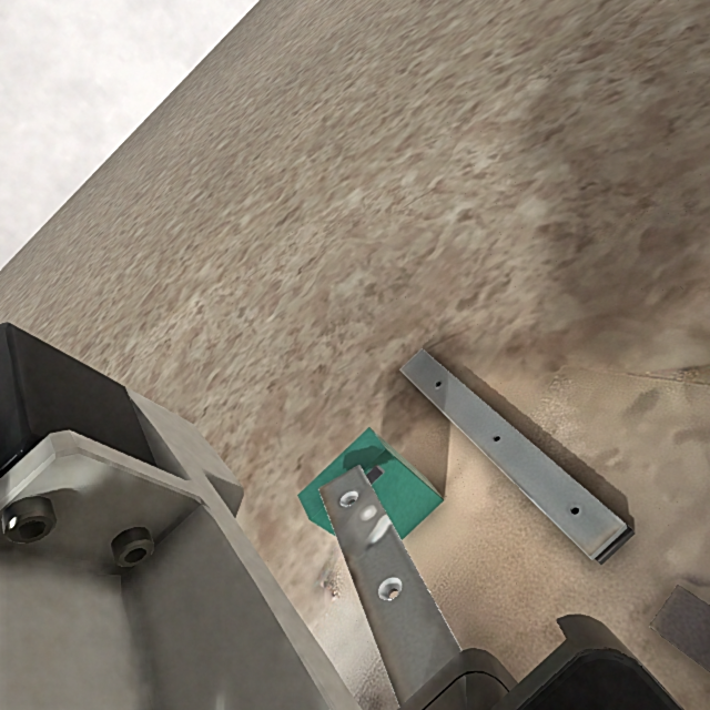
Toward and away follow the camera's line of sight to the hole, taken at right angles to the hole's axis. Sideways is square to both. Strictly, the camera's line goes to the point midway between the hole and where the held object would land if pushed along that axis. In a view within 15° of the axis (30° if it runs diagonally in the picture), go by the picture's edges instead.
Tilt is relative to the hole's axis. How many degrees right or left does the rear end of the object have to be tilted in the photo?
3° right.
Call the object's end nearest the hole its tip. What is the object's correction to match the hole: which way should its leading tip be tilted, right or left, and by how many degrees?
Left, 3 degrees
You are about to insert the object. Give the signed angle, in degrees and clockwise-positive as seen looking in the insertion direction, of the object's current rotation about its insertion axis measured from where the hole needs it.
+15°
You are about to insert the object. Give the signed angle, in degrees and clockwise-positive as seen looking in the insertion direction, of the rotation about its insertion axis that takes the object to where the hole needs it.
-15°
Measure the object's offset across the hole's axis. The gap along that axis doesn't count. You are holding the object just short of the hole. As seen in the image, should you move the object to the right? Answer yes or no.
Yes
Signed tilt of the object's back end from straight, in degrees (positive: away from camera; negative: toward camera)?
-13°
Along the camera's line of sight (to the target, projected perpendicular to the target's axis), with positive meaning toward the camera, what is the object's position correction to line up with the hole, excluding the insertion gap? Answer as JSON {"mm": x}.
{"mm": -16}
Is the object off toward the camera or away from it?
toward
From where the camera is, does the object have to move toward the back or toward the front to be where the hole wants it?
back
